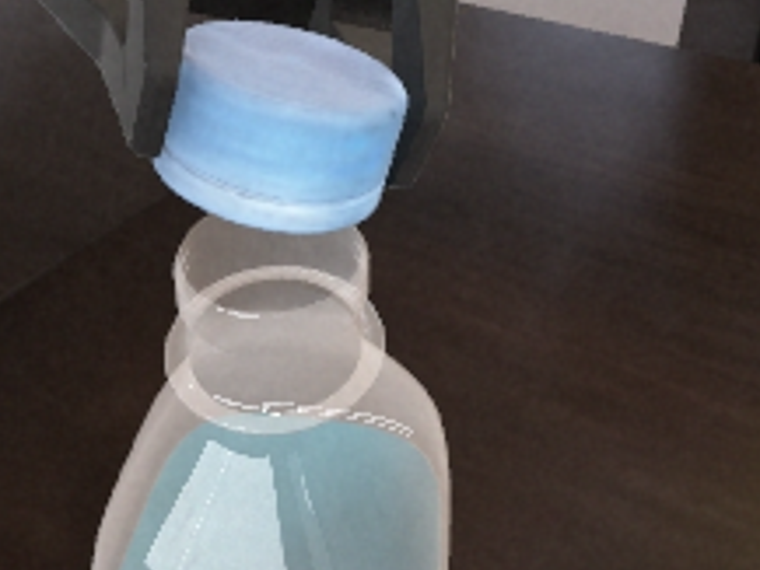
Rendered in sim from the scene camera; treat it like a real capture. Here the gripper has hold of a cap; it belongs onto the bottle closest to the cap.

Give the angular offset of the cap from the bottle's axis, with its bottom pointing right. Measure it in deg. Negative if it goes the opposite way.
-15

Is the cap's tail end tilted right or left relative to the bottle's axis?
Right

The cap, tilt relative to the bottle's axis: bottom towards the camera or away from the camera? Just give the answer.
Towards

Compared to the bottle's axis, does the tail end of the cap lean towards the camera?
No

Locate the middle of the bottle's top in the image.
(272, 251)

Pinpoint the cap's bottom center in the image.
(267, 169)

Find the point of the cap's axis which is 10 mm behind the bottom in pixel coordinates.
(284, 101)

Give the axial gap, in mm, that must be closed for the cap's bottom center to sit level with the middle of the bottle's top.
13.2 mm

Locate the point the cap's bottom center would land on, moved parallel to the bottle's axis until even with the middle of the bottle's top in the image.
(270, 248)

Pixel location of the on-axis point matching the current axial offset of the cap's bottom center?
(268, 171)
